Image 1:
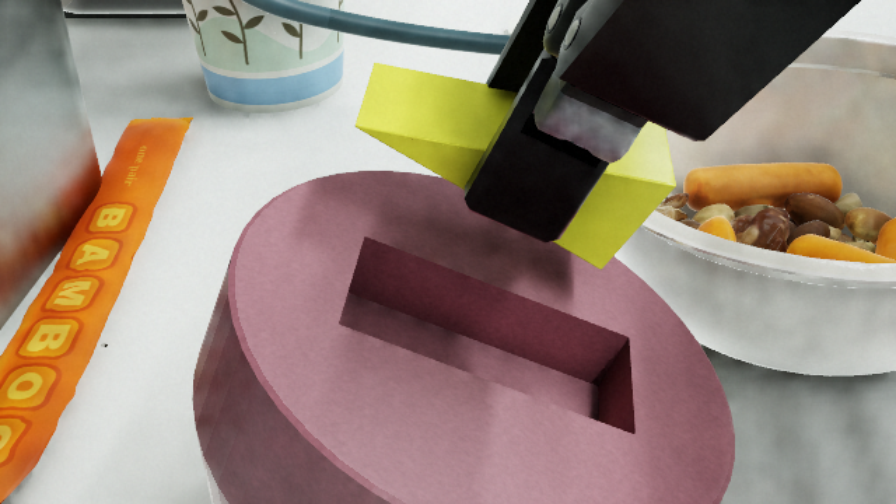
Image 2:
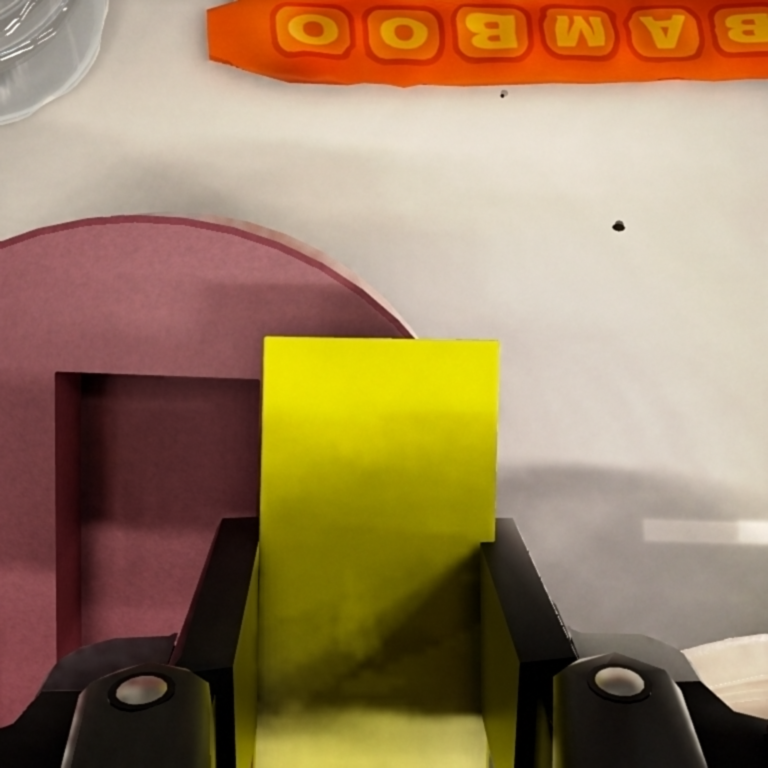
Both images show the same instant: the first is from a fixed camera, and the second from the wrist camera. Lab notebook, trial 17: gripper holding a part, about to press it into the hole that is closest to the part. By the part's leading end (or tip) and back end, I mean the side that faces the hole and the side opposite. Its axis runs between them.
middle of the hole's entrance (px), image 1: (494, 331)
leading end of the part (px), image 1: (484, 165)
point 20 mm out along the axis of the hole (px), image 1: (534, 256)
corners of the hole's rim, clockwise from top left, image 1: (364, 236), (629, 337), (635, 434), (337, 324)
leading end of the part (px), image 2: (372, 542)
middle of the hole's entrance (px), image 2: (155, 566)
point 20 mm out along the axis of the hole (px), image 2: (128, 625)
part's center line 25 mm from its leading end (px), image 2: (382, 662)
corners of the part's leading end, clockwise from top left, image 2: (263, 333), (499, 339), (462, 714), (265, 715)
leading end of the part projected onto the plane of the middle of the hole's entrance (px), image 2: (367, 502)
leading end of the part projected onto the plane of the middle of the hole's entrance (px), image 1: (456, 225)
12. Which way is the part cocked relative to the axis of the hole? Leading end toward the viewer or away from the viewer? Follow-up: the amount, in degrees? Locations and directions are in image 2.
toward, 11 degrees
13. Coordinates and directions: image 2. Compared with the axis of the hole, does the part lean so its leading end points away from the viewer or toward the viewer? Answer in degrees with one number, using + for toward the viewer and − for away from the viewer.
+11
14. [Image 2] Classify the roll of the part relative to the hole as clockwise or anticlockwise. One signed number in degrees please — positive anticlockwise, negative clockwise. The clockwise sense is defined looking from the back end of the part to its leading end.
+2
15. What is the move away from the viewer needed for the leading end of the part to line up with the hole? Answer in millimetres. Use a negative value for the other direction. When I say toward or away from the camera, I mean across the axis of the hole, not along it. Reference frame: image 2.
+15.9
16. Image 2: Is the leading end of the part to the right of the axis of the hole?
yes
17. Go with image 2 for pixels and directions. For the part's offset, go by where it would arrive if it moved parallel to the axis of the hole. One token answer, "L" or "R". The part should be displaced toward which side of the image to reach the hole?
L
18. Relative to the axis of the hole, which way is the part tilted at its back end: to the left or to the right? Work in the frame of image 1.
right
